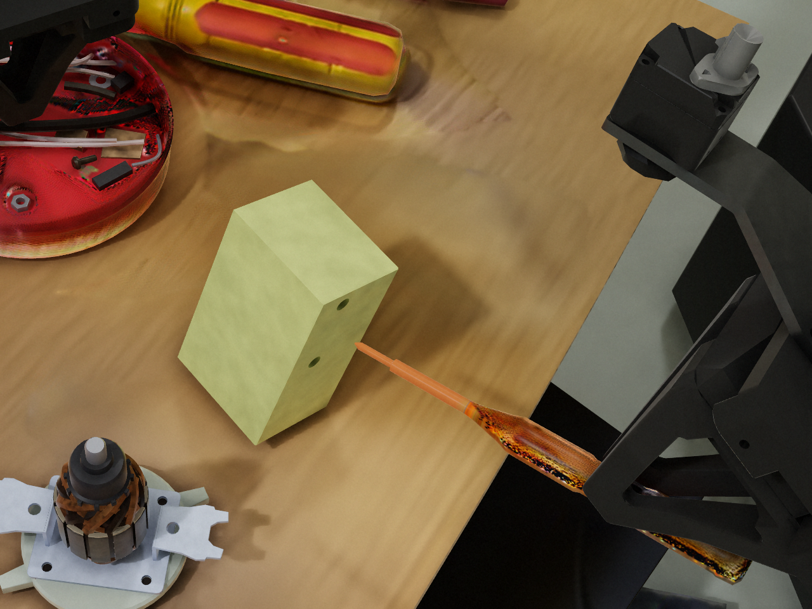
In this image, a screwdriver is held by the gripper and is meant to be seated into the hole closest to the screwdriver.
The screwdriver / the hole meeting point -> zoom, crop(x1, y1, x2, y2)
crop(290, 250, 480, 440)
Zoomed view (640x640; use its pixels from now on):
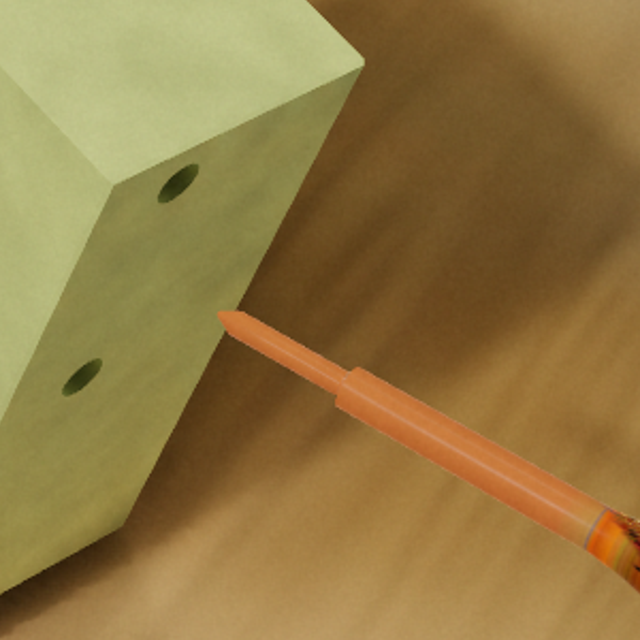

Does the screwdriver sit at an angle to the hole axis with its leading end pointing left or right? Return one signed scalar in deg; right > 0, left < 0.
-16

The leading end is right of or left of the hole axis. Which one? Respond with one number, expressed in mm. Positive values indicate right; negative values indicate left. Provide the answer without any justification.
-5.8

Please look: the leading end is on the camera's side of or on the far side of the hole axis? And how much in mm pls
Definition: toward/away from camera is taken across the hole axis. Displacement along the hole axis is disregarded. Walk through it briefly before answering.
Leading end at [218, 313], hole at [178, 183]
Gap along the axis ≈ 11.4 mm
Pushed straight in, it lands at [143, 232]
Its miss has a component of 11.6 px away from the camera
Scale that way ≈ 3.48 px/mm
Offset = 11.6 / 3.48 = 3.3 mm
=> 3.3 mm to the far side

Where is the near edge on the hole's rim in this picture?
[171, 176]

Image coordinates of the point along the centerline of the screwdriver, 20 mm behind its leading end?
[391, 412]

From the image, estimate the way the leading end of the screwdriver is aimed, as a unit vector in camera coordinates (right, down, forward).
[-0.84, -0.47, 0.28]
